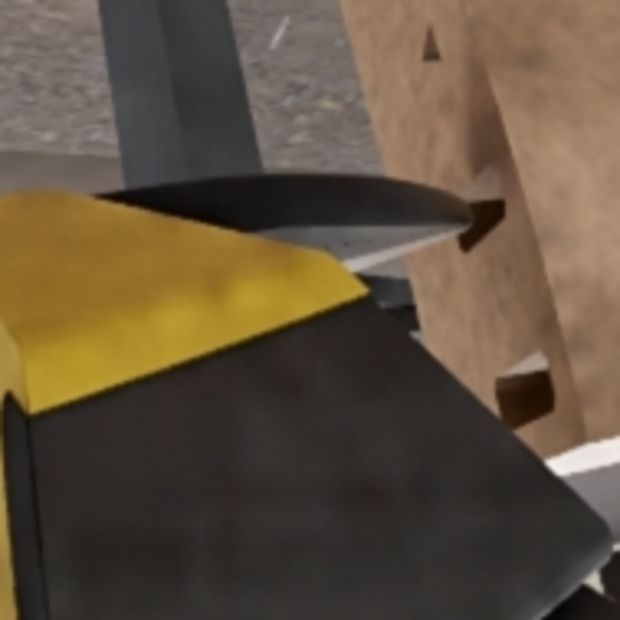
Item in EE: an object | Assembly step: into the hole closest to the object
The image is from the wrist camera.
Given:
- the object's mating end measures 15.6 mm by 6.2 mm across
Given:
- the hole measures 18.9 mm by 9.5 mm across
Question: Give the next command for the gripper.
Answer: Tilt the object's tail end 2° up in the image and 23° away from the camera, pivoting on its leading end. Turn it 5° clockwise, as seen from its tail end. Then push it straight in.
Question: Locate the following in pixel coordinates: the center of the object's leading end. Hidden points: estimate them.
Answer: [465, 213]
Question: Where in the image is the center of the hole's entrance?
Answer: [477, 210]
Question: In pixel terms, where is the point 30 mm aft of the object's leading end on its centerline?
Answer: [334, 233]
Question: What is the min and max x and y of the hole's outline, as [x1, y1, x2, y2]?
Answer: [449, 160, 508, 258]
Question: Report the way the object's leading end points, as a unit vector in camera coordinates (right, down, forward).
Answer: [0.83, -0.07, 0.55]
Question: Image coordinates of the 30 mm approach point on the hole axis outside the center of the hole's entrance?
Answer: [306, 227]
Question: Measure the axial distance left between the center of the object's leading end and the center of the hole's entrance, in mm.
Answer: 2 mm
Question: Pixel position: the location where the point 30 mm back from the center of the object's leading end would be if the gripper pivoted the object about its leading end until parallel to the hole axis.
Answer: [293, 230]
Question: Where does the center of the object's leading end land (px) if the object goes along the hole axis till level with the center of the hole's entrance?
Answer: [477, 211]
